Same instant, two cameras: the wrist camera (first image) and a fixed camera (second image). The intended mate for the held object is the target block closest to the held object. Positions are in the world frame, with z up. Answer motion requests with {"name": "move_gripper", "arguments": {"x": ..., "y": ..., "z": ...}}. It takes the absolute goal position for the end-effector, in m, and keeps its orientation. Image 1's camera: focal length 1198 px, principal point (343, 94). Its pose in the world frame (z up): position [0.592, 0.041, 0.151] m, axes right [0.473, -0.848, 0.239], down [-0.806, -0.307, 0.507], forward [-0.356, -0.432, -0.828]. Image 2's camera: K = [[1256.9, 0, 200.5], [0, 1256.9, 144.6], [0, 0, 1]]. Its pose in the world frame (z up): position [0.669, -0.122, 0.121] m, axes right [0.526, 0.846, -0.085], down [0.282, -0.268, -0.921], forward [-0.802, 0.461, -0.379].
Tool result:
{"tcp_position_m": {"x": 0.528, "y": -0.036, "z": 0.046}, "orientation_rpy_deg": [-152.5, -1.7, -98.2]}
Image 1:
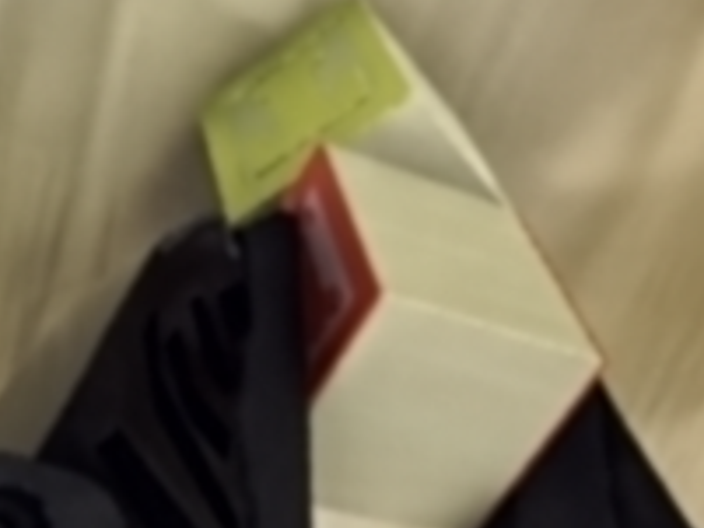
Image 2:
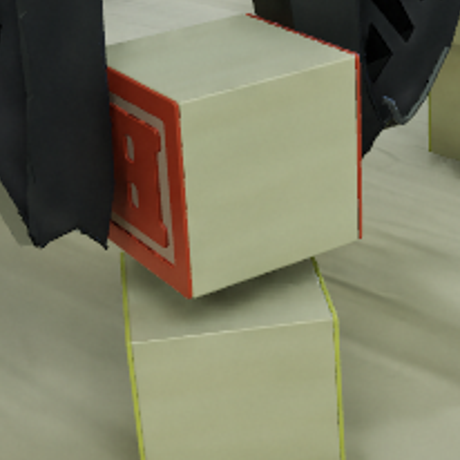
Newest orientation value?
[-152.5, -1.7, -98.2]
